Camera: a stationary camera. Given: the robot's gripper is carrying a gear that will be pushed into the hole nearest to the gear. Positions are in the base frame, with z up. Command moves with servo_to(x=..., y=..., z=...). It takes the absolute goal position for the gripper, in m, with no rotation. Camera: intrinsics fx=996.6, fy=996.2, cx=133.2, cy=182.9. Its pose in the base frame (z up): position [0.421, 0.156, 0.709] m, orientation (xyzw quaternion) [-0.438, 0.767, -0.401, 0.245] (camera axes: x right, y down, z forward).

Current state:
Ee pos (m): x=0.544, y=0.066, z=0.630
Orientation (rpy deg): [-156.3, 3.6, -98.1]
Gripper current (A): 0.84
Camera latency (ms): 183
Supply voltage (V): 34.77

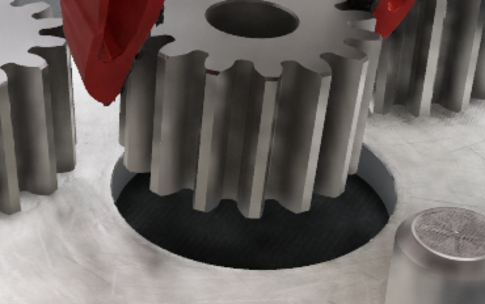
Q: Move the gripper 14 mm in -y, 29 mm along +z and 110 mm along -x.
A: servo_to(x=0.434, y=0.052, z=0.659)

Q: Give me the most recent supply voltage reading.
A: 34.77 V
